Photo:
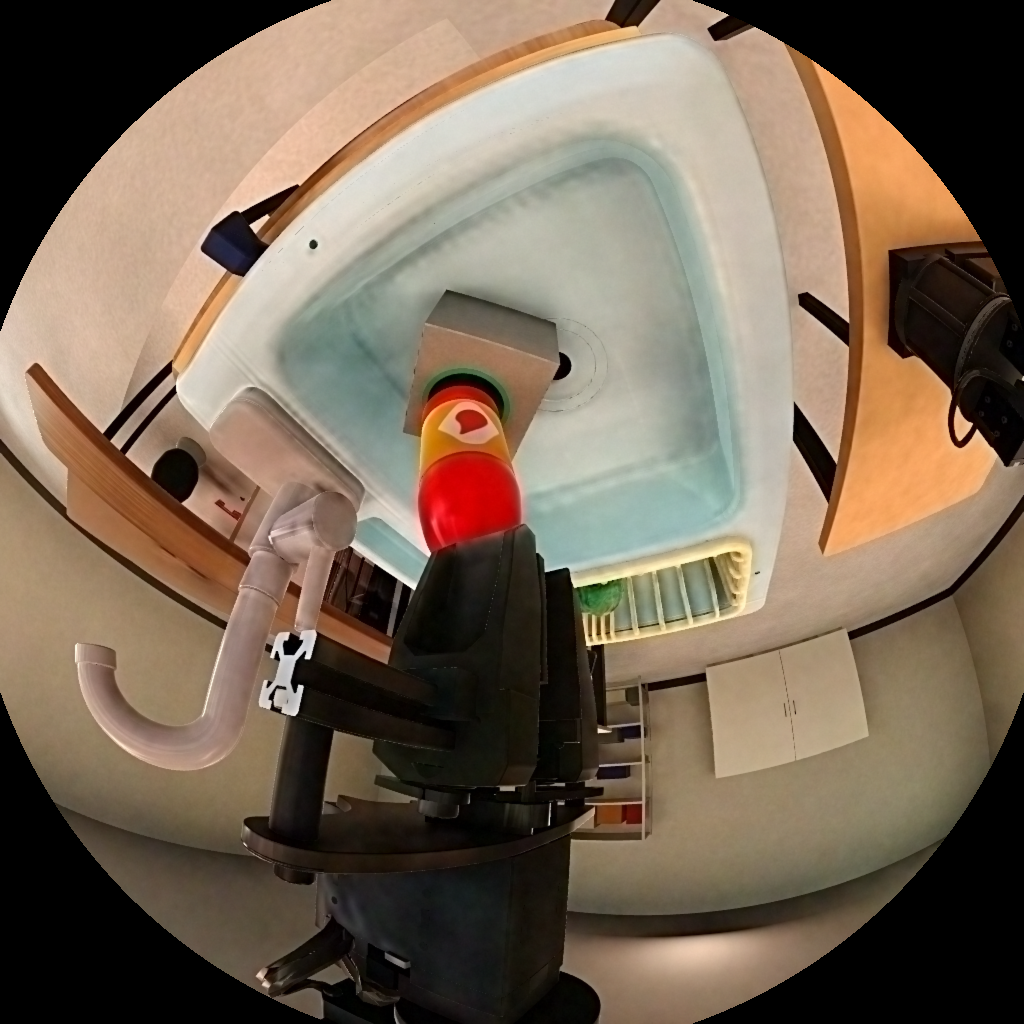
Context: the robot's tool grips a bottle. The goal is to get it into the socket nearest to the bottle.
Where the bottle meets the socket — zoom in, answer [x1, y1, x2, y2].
[290, 290, 580, 580]
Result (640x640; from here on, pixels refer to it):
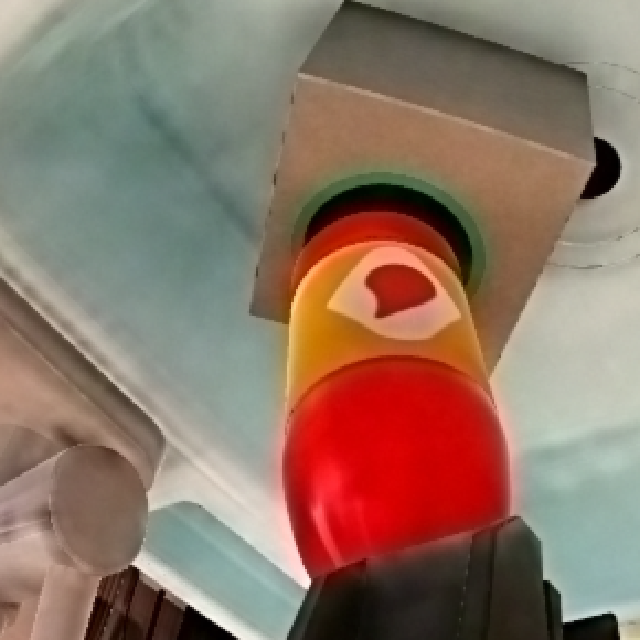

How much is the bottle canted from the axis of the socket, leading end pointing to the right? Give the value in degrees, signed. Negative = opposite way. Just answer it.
-10

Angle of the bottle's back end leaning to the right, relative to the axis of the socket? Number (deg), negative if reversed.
10

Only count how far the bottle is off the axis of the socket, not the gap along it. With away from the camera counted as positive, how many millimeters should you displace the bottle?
-3.5 mm

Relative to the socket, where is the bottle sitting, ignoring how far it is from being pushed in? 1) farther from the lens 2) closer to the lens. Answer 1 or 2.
1

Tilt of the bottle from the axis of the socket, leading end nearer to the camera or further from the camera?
Further

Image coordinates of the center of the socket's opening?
[387, 257]

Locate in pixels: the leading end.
[376, 284]

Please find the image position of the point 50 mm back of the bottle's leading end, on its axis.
[394, 451]

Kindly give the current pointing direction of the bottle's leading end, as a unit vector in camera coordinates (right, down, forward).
[-0.16, -0.69, 0.70]

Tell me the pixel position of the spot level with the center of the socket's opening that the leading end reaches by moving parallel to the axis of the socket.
[379, 269]
